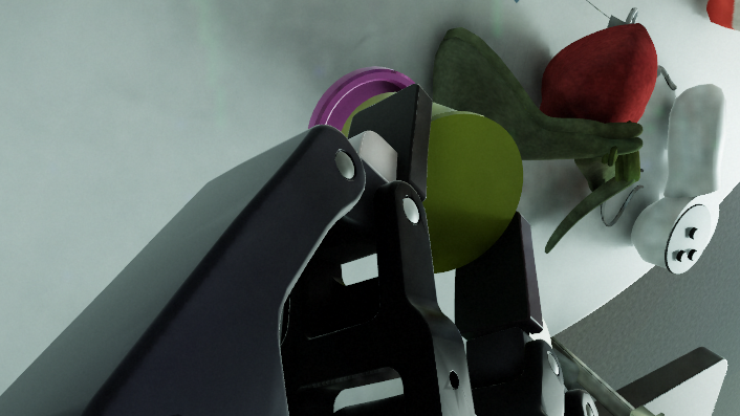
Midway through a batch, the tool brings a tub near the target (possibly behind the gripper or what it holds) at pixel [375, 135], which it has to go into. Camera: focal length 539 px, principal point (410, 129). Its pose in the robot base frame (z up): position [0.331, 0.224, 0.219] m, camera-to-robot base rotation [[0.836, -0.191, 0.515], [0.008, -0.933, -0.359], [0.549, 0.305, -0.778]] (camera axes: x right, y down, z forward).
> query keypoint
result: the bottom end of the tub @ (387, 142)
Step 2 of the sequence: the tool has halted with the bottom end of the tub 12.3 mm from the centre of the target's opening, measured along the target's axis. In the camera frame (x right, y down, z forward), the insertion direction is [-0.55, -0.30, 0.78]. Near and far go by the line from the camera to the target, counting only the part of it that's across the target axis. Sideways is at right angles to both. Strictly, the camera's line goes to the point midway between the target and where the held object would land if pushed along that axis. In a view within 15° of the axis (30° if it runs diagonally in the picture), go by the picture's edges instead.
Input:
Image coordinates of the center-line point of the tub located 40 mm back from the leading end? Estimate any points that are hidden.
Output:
(439, 187)
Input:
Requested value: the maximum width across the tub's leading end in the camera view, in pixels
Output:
106 px
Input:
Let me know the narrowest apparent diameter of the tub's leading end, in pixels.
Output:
91 px
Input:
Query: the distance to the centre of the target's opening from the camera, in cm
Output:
20.1 cm
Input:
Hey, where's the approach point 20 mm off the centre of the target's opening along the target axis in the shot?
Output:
(404, 154)
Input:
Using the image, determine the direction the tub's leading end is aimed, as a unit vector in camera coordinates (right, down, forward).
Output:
[-0.41, -0.30, 0.86]
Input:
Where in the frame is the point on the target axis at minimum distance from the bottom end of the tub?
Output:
(392, 146)
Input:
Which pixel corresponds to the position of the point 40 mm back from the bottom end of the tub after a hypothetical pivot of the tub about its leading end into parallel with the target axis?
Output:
(457, 186)
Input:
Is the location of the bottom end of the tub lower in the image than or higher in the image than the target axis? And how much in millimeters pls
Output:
0 mm
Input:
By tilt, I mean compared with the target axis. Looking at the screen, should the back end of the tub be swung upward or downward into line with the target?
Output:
upward
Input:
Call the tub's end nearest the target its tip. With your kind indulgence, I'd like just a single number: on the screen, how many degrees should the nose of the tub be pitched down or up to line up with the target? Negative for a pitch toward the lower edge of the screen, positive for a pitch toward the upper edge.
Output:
-4°
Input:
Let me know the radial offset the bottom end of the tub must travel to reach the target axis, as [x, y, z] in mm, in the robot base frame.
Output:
[2.2, -2.1, 0.0]
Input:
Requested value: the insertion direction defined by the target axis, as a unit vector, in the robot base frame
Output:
[0.00, 0.00, -1.00]
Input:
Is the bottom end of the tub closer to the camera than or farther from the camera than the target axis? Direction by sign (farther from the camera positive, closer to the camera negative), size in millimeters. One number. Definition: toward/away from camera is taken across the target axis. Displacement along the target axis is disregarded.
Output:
-3
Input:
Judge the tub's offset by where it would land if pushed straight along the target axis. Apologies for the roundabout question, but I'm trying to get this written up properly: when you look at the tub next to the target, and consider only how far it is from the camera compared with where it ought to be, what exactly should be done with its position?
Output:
Move it farther from the camera
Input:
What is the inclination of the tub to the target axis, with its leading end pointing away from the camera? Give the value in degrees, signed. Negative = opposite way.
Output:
8
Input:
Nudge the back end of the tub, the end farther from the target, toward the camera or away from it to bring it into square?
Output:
Away from it
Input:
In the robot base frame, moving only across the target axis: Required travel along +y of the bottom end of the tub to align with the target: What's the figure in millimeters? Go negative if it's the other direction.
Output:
-2
